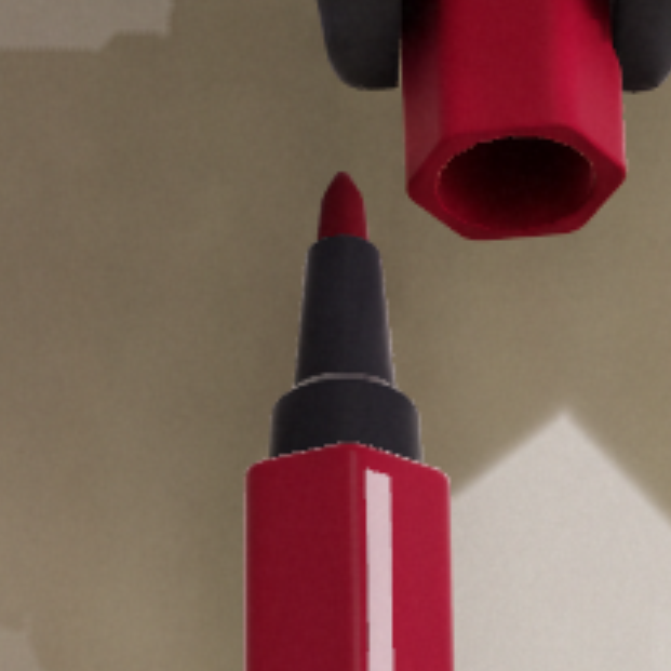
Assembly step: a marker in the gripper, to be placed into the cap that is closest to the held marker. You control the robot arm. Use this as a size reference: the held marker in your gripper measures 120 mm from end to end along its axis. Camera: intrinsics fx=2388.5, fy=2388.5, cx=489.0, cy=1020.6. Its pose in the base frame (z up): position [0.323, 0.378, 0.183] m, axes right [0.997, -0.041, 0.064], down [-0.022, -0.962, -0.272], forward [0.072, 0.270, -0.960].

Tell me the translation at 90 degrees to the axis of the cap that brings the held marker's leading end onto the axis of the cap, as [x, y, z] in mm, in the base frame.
[9.2, 0.1, -3.3]

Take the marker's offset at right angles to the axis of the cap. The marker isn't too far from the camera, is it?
No, it isn't.

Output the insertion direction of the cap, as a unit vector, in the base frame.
[0.00, 1.00, 0.03]

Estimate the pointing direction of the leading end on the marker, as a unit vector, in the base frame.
[0.01, 1.00, 0.04]

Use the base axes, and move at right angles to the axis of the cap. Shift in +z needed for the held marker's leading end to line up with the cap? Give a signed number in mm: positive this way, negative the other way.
-3.3
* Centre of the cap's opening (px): [516, 186]
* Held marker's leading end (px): [342, 172]
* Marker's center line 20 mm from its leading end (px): [346, 538]
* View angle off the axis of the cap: 56.7°
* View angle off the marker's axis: 57.0°
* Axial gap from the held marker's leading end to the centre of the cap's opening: 1.4 mm
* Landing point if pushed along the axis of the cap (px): [341, 147]
